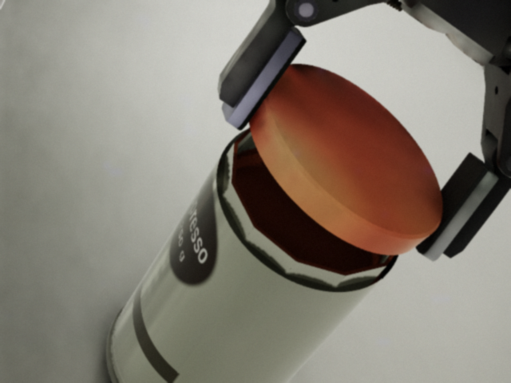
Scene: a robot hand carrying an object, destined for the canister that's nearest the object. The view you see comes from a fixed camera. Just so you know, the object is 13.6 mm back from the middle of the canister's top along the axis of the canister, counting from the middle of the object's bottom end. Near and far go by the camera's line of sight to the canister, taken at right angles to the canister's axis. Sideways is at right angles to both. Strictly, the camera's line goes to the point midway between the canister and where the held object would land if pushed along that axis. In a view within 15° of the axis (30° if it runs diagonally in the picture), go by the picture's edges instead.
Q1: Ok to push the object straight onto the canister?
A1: No. Tilt the object's rear end 6.2 deg to the left and 14.7 deg nearer to the camera, pivoting on its leading end. Then guide it straight on.
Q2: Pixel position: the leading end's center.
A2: (338, 165)
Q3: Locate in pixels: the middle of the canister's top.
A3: (322, 189)
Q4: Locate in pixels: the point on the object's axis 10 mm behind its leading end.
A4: (357, 147)
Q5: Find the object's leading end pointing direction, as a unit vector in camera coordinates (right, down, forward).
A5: [-0.58, 0.62, 0.53]
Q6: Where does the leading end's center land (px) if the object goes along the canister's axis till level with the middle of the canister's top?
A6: (321, 188)
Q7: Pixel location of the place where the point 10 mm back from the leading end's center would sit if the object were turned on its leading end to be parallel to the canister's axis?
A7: (351, 148)
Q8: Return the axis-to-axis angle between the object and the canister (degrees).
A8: 15.9 deg
